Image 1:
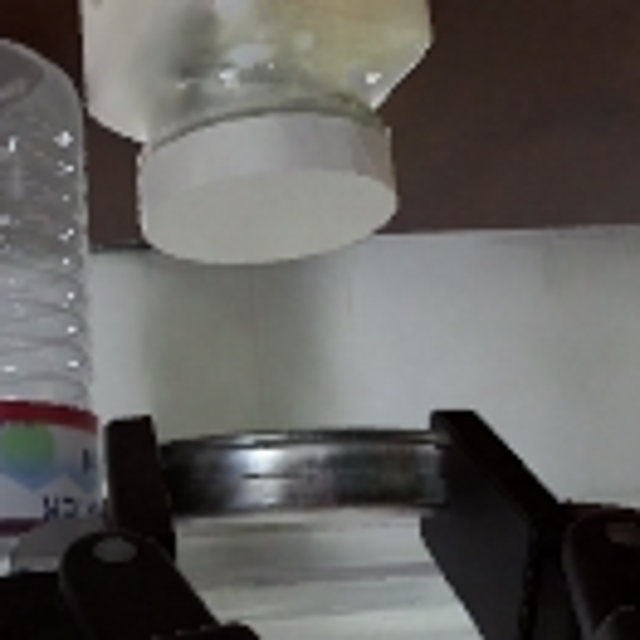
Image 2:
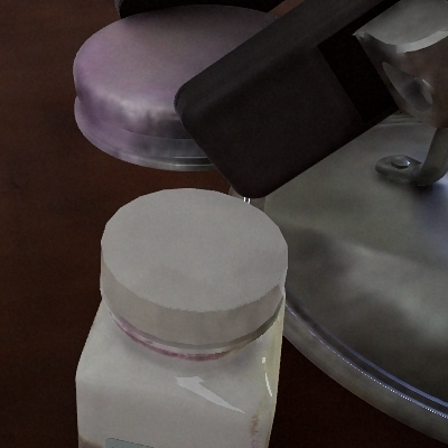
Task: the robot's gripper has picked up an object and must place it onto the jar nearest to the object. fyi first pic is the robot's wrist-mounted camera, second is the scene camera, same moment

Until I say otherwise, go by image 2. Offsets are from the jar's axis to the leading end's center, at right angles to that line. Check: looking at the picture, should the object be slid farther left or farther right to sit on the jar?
Farther right
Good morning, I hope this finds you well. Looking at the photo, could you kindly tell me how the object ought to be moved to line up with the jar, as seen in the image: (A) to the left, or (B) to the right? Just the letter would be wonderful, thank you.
B
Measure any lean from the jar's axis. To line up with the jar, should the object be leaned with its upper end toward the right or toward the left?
Its upper end should be leaned toward the right.
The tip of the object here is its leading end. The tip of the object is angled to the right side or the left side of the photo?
It is angled to the right side.
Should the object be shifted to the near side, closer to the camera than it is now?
No
